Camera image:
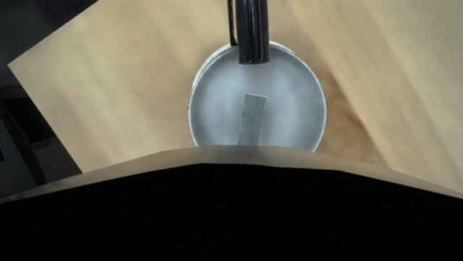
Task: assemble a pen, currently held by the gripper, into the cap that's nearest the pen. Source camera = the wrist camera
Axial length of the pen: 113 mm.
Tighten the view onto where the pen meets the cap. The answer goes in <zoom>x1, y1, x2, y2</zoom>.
<zoom>180, 10, 300, 130</zoom>
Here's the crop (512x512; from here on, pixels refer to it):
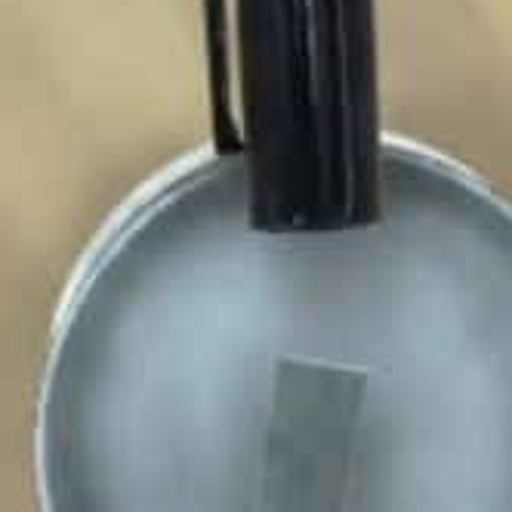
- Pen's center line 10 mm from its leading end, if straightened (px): (328, 466)
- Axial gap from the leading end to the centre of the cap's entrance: 12.9 mm
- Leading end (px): (322, 363)
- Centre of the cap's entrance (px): (316, 228)
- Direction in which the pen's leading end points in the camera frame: [0.15, -0.98, -0.16]

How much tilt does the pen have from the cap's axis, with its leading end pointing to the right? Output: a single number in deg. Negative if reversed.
12
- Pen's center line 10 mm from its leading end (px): (306, 465)
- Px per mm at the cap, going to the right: 10.5
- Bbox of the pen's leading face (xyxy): [277, 356, 368, 371]
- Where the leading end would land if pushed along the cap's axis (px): (316, 228)
